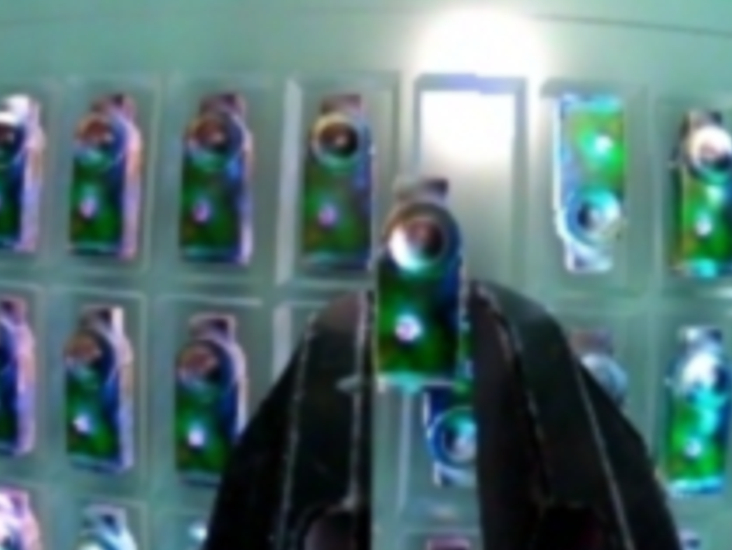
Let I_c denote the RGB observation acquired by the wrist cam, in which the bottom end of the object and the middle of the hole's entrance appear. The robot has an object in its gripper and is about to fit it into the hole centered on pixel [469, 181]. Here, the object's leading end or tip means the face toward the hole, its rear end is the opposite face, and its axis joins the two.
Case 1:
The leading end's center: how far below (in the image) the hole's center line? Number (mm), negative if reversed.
18

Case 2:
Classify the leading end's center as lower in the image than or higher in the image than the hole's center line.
Lower

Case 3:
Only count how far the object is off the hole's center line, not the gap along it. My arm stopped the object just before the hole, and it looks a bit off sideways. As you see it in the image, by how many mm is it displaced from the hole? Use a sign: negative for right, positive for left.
+10 mm

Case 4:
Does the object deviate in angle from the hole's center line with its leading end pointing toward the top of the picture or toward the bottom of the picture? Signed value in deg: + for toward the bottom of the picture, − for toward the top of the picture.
-6
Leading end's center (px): (417, 279)
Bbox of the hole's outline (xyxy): [406, 71, 528, 296]
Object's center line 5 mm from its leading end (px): (419, 283)
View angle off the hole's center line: 9°
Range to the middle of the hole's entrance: 12.4 cm

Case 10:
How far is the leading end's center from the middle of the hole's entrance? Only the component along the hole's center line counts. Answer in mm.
Can't tell exactly when looking along the axis: probably 6 to 19 mm. A side view would help.
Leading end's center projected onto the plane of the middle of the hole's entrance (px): (416, 278)
